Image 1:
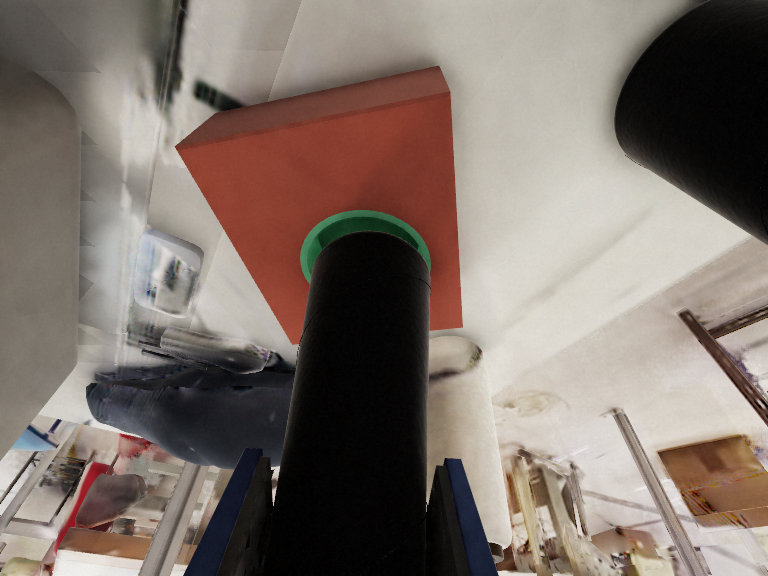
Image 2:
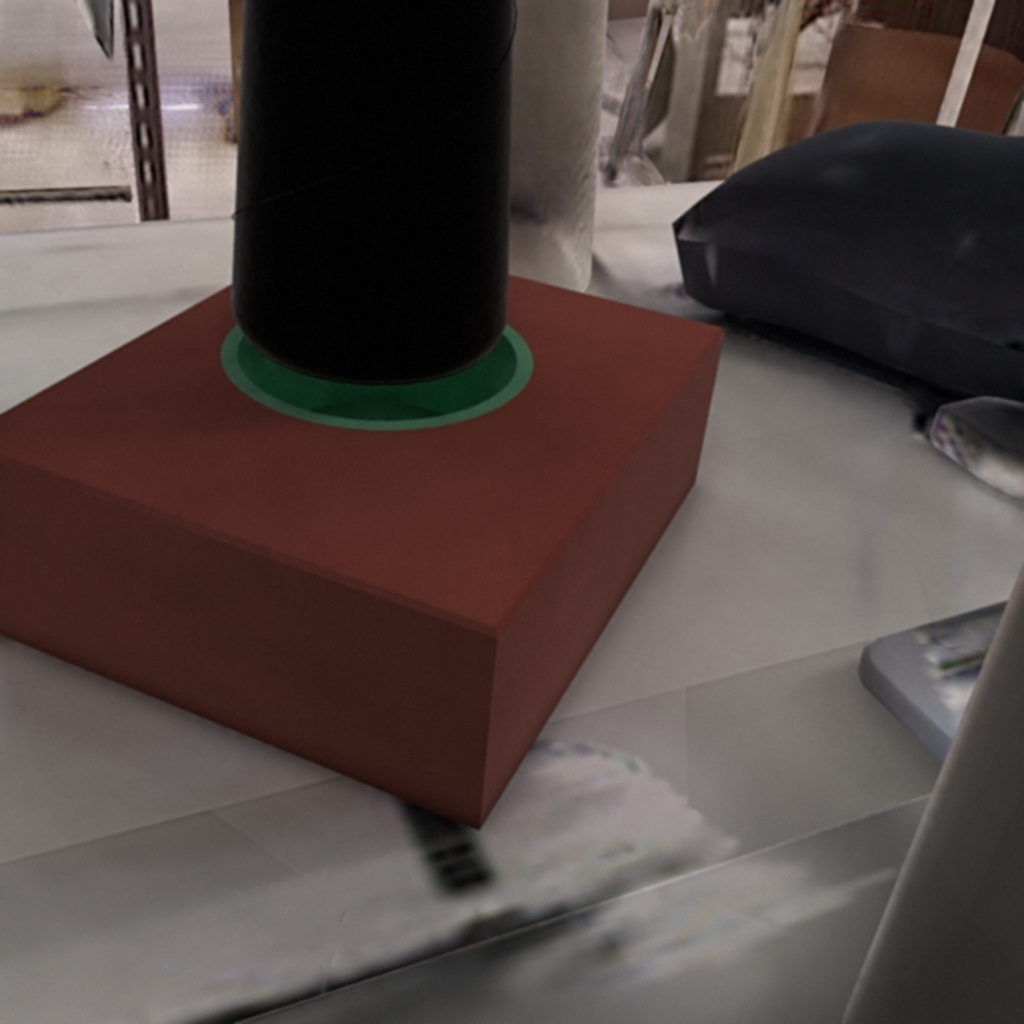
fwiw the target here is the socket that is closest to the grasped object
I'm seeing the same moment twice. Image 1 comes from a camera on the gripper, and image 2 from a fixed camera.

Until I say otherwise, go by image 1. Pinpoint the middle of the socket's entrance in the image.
(366, 267)

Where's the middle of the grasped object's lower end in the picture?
(371, 273)

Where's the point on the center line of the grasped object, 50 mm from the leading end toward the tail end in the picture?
(361, 386)

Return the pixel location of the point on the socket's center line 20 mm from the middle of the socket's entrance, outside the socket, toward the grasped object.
(362, 302)

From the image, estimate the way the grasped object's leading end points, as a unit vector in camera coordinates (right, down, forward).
[0.04, -0.69, 0.72]

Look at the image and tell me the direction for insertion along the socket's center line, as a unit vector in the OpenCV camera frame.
[0.03, -0.68, 0.73]

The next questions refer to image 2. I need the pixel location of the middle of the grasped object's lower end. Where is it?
(370, 329)

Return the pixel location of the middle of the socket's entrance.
(378, 351)

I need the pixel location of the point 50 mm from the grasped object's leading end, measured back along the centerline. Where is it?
(380, 17)

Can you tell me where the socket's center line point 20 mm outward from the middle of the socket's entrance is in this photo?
(380, 238)

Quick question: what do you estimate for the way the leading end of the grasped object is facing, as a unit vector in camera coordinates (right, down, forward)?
[-0.10, 0.83, 0.55]

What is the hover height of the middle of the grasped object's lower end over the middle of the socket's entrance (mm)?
3.0 mm

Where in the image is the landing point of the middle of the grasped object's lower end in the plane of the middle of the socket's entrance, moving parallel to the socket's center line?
(370, 345)

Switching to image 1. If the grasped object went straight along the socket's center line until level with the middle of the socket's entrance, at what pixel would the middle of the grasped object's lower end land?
(372, 269)

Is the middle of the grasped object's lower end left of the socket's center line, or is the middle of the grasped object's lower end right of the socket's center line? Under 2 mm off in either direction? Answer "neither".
Right

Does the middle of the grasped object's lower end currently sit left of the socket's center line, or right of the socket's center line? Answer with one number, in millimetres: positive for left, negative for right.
-2.5

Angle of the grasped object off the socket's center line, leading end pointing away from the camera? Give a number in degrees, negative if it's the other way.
-1

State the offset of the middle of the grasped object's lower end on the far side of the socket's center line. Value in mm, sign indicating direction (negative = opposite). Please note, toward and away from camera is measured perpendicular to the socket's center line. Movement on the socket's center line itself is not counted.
0.5

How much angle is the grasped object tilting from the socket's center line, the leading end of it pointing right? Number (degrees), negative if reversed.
1
